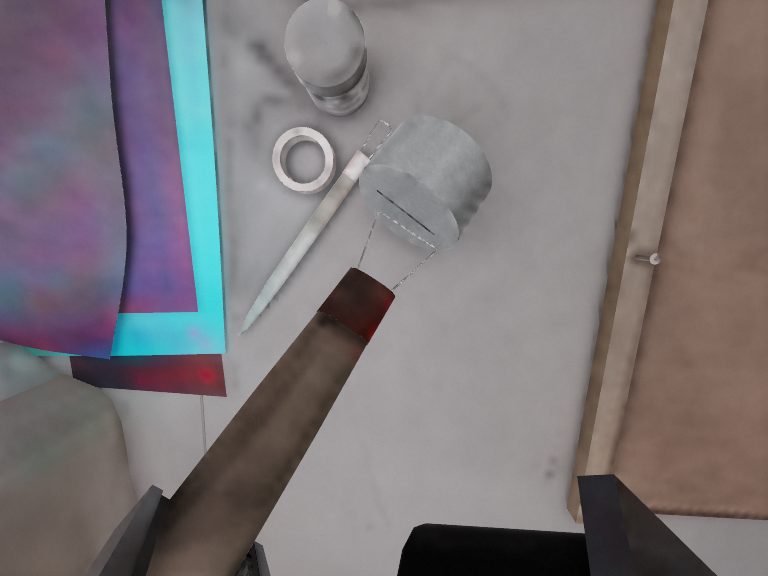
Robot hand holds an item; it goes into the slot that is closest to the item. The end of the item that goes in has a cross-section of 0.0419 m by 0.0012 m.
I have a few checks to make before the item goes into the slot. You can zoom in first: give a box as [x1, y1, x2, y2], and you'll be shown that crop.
[240, 110, 630, 500]
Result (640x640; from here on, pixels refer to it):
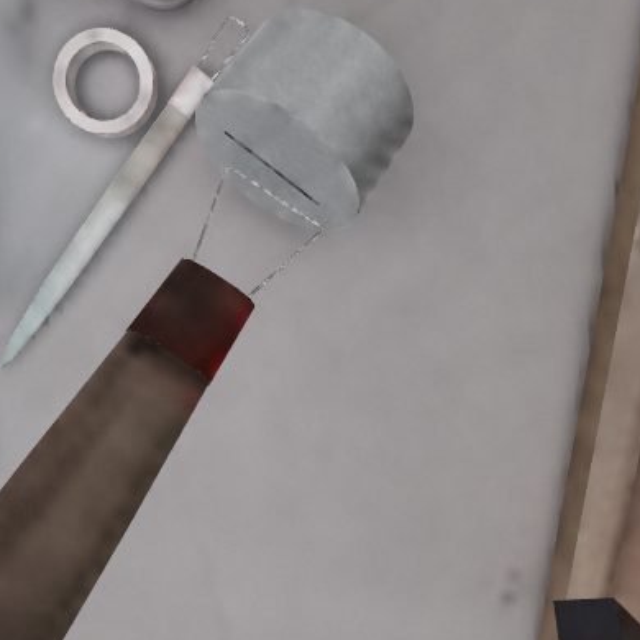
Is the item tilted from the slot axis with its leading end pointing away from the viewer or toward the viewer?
Away
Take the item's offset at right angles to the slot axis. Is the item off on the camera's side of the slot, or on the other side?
the other side
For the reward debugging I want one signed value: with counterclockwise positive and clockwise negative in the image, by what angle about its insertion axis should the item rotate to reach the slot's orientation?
-5°
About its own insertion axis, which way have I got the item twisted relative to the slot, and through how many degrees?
Counterclockwise, through 5 degrees.
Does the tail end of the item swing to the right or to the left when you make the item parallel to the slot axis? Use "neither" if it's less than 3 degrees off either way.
neither
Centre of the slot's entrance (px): [272, 168]
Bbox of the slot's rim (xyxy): [224, 131, 319, 205]
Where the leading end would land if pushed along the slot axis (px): [285, 183]
